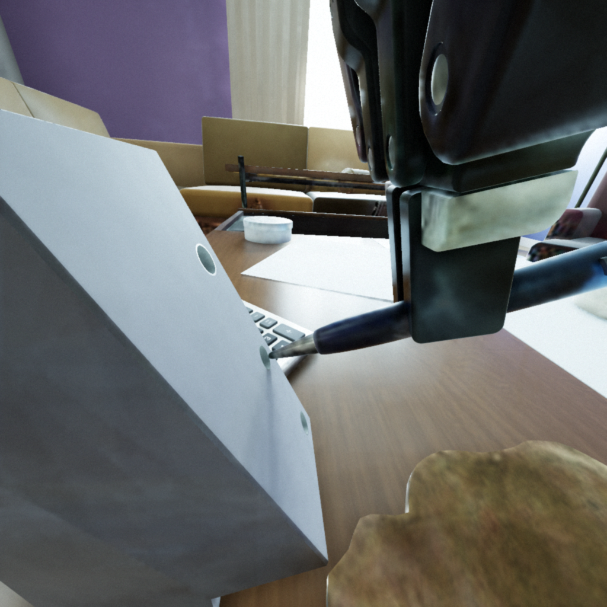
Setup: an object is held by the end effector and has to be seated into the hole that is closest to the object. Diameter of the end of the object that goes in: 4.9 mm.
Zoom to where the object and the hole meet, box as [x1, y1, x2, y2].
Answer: [250, 290, 380, 420]
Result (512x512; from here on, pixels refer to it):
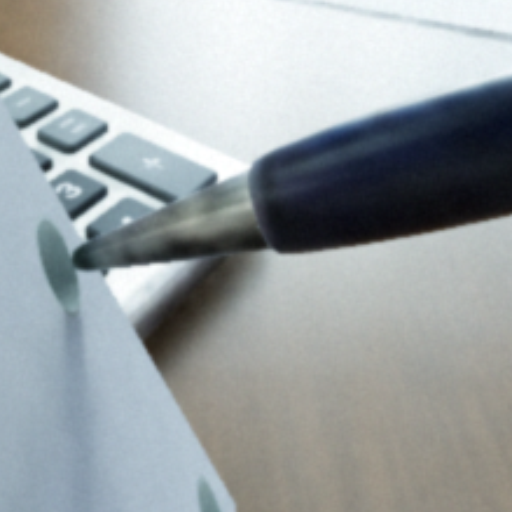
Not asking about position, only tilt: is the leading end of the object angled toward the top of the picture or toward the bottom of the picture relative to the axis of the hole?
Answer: up
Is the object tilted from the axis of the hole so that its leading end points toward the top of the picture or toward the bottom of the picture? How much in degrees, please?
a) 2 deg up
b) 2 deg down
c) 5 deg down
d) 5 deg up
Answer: d
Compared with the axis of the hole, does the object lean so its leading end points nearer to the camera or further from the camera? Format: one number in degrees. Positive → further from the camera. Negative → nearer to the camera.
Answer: 8
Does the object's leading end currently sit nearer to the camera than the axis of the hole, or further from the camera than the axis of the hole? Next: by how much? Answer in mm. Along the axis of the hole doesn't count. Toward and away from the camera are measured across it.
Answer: 2.8 mm further
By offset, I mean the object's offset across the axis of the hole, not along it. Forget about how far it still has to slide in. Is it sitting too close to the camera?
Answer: No
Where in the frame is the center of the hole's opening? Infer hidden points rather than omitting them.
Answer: (58,264)
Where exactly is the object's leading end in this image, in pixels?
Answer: (73,261)
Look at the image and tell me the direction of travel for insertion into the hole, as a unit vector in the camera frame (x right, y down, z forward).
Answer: [-0.93, 0.36, 0.09]
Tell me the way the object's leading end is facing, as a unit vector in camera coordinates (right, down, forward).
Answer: [-0.92, 0.30, 0.24]
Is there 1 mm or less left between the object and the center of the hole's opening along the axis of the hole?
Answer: yes
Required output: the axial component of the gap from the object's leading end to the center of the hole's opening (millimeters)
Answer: 0.4
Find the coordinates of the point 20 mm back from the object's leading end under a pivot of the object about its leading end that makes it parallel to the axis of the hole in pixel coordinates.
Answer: (297,176)
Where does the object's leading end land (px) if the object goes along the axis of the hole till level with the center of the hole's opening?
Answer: (69,262)
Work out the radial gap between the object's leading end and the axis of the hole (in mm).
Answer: 2.8
